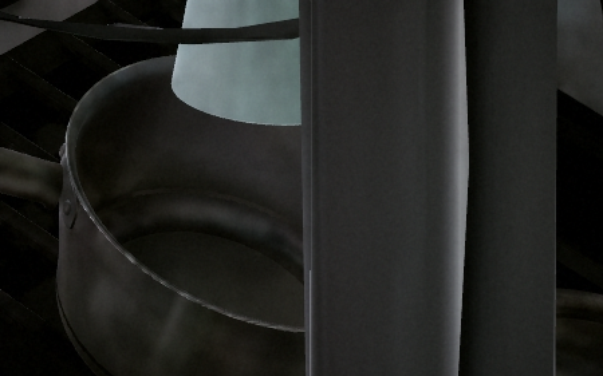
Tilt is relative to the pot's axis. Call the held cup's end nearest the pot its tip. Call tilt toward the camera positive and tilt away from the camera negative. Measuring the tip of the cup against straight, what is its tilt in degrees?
+13.3°

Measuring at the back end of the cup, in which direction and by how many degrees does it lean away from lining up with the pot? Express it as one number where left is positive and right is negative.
+15.6°

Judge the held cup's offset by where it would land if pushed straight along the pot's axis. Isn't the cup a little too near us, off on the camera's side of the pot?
No

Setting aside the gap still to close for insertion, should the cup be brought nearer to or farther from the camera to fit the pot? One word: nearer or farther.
nearer

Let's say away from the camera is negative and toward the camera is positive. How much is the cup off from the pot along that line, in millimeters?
-27.4 mm

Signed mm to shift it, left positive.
-16.7 mm

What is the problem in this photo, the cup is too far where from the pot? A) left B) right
A
